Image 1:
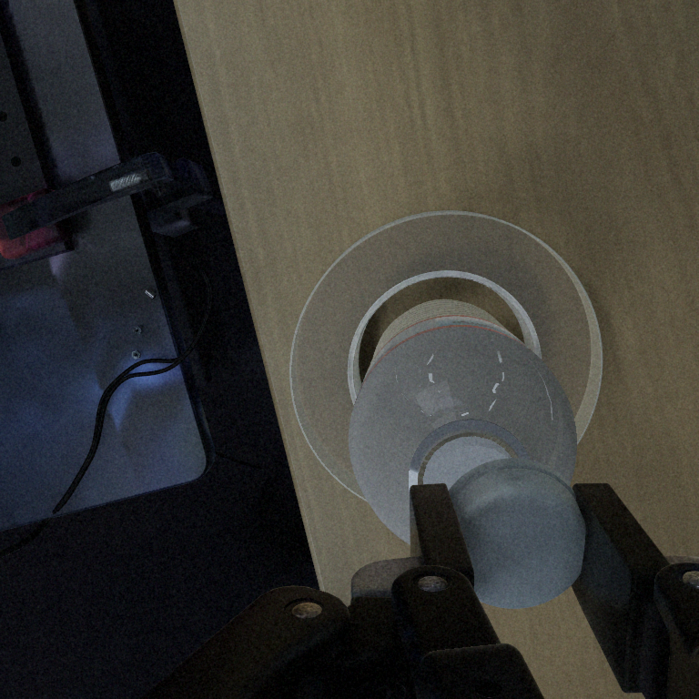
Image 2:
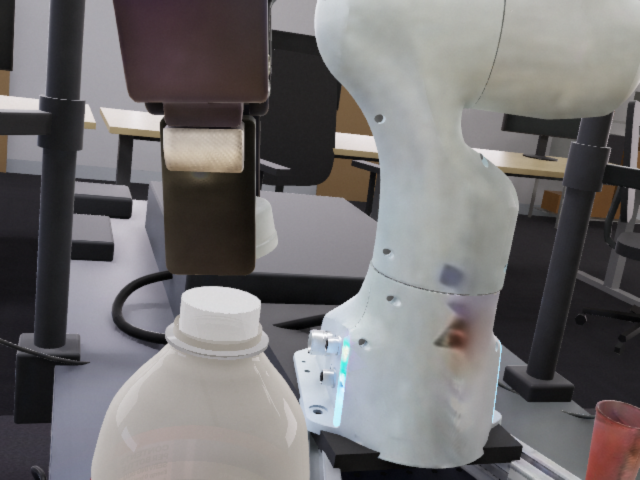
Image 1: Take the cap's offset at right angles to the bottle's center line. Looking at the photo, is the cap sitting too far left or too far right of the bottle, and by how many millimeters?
Too far right, 5.4 mm

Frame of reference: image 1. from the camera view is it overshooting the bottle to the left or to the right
to the right

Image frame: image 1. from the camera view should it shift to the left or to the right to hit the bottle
to the left

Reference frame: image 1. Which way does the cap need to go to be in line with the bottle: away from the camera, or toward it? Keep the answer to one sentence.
It needs to go toward the camera.

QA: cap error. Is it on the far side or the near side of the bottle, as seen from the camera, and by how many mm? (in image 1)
Far side, 1.7 mm

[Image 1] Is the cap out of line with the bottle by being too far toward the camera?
No

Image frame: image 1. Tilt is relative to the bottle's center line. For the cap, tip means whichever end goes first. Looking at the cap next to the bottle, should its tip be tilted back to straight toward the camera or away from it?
Its tip should be tilted back away from the camera.

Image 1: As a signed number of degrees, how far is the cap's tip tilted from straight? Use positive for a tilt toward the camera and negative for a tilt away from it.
+15°

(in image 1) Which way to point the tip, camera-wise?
Away from the camera.
